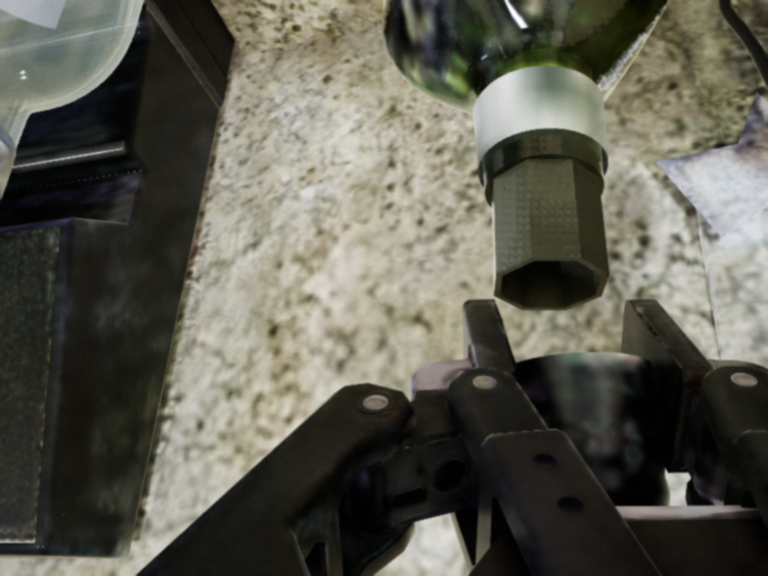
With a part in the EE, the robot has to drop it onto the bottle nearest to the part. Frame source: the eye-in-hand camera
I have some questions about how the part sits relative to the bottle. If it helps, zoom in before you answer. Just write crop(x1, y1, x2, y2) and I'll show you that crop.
crop(440, 190, 720, 470)
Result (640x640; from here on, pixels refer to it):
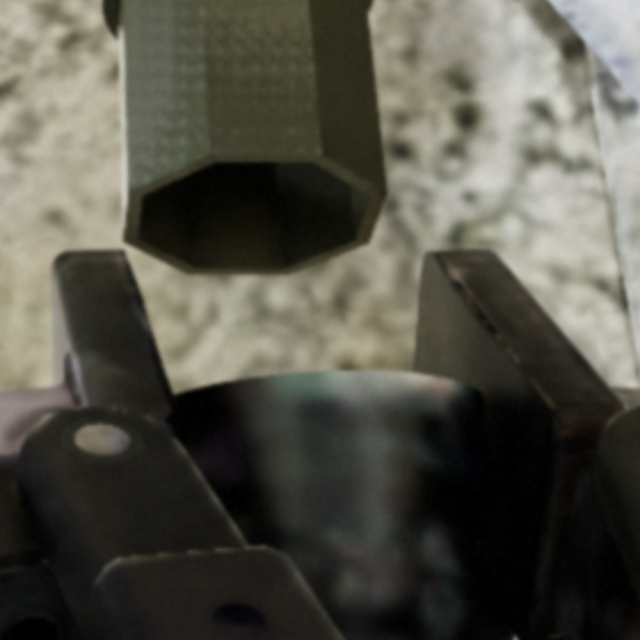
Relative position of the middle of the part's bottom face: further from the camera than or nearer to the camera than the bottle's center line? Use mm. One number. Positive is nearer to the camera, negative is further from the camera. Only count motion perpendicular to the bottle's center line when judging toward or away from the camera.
-1
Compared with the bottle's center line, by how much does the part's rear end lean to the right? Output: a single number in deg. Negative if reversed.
1
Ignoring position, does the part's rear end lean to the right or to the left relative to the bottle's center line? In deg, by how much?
Right, 1°
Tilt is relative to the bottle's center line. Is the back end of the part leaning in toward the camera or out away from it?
away
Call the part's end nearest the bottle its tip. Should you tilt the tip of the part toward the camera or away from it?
away
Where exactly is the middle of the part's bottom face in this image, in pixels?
(305, 415)
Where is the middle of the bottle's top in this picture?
(251, 218)
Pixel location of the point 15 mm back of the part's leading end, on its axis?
(322, 582)
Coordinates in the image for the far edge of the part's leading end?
(306, 452)
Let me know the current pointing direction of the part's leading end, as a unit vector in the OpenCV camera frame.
[-0.01, -0.94, 0.35]
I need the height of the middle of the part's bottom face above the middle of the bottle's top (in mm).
20 mm
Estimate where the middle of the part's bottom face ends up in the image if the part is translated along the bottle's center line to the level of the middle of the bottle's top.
(291, 223)
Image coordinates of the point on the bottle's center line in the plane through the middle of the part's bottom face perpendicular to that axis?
(263, 411)
